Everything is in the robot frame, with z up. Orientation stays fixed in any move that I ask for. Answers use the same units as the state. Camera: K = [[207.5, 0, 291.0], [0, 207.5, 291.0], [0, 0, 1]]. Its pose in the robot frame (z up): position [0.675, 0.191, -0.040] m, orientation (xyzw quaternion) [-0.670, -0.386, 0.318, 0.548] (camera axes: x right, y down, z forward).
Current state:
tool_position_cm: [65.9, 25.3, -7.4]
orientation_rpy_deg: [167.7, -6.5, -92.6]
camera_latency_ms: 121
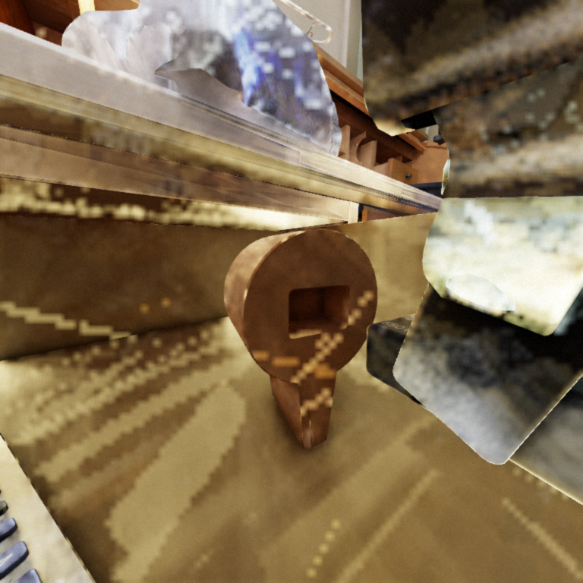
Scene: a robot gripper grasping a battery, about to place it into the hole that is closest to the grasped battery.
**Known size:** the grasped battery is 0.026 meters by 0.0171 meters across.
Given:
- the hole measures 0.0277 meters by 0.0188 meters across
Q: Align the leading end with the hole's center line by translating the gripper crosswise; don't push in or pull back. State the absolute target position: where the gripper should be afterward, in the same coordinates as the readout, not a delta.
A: [65.8, 23.6, -6.6]
